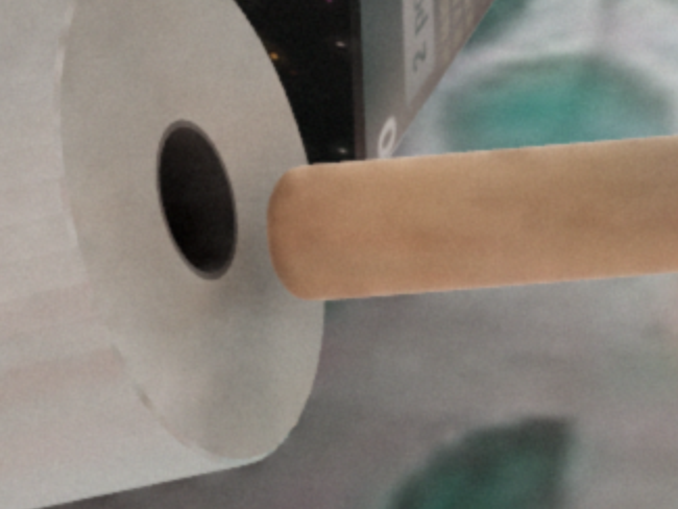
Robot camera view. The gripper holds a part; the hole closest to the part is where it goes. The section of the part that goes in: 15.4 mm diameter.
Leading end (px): (269, 236)
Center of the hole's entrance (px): (197, 199)
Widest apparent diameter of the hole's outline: 149 px
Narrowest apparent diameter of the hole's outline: 68 px
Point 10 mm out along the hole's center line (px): (274, 182)
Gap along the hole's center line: 3.4 mm
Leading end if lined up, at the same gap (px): (223, 193)
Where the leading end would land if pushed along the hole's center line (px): (243, 242)

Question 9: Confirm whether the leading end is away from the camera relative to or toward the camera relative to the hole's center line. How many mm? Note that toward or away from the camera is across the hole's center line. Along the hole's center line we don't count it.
Away, 8.9 mm

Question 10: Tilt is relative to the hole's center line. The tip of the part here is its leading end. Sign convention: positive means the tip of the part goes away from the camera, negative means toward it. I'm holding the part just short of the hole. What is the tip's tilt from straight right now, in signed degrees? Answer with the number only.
-12.4

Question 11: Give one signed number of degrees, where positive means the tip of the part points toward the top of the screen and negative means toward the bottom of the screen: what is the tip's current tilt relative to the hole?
8.0

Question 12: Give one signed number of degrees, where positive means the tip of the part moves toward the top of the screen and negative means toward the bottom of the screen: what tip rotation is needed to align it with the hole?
-8.0

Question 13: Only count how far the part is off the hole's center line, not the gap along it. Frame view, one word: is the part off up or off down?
down

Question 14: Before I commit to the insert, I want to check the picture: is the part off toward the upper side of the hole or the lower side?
It's off toward the lower side in the picture.
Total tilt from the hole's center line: 14.8°
